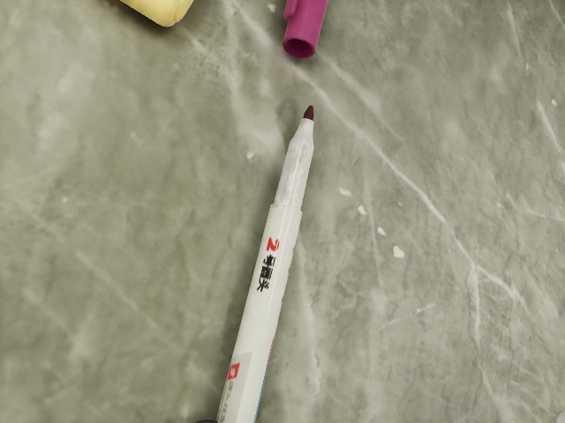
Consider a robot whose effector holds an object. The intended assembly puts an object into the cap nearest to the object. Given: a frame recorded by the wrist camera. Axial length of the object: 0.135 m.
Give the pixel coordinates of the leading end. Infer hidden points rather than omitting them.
(311, 105)
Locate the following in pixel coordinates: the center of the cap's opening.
(298, 48)
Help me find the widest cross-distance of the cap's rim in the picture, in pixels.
29 px
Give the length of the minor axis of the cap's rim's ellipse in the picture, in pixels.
17 px
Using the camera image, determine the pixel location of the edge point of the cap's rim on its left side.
(284, 44)
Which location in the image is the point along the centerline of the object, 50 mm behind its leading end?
(275, 256)
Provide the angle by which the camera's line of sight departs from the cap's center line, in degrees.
56°
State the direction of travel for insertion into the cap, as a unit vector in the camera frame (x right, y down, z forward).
[0.23, -0.96, 0.17]
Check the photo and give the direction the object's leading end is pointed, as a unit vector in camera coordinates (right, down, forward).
[0.23, -0.96, 0.18]
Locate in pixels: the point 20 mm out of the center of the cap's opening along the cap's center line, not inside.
(284, 103)
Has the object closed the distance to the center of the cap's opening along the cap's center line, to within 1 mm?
no
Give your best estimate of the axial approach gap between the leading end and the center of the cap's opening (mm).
17.6 mm
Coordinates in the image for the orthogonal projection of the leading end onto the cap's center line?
(286, 96)
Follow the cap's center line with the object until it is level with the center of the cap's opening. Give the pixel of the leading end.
(322, 57)
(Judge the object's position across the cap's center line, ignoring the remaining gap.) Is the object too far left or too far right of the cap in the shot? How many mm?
Right, 8.4 mm
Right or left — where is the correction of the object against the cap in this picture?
Left
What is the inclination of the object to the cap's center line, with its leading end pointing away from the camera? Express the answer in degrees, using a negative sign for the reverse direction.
1
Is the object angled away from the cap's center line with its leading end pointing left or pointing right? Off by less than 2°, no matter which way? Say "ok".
ok
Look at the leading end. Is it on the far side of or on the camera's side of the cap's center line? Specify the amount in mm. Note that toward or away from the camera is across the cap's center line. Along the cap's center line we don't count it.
far side, 1.7 mm
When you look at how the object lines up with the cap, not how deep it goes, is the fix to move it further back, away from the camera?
No
